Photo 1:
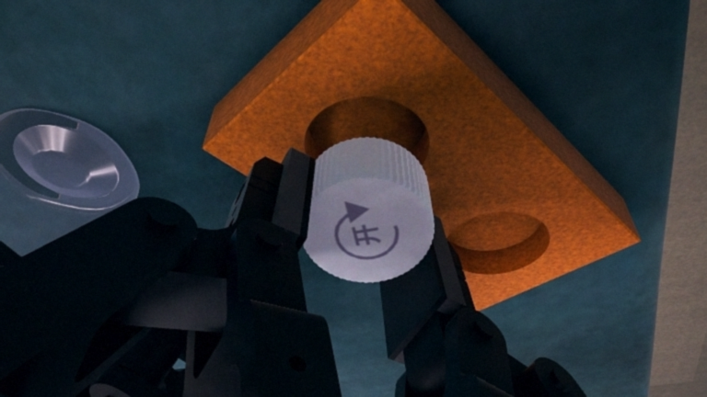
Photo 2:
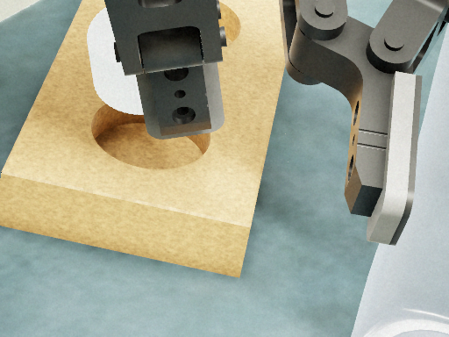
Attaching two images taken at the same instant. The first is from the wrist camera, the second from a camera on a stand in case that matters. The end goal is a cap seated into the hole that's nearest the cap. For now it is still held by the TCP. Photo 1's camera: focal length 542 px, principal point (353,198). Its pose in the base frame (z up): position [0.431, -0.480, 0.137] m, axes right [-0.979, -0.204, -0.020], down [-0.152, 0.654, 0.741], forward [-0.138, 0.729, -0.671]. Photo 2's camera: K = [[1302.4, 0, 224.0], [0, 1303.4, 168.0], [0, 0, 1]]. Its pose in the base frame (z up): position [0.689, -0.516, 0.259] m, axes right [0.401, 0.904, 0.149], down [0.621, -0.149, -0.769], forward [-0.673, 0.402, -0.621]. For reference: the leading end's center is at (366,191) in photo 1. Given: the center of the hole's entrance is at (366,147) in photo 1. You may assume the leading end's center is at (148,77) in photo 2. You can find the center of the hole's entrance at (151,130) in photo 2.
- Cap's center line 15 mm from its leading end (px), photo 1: (366,225)
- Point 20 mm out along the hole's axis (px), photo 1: (366,198)
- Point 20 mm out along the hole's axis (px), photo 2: (159,77)
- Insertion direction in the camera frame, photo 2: [-0.15, 0.77, 0.62]
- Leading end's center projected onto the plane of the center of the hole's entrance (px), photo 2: (140,134)
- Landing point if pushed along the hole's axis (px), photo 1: (366,136)
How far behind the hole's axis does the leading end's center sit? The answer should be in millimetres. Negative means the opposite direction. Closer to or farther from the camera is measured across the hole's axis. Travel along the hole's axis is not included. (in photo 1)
-4
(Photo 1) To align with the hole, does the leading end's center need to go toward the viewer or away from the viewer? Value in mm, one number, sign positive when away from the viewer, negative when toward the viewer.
4
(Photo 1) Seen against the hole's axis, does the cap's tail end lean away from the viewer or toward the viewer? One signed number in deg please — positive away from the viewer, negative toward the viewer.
-14
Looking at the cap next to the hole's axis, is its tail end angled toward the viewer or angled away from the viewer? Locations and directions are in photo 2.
Toward
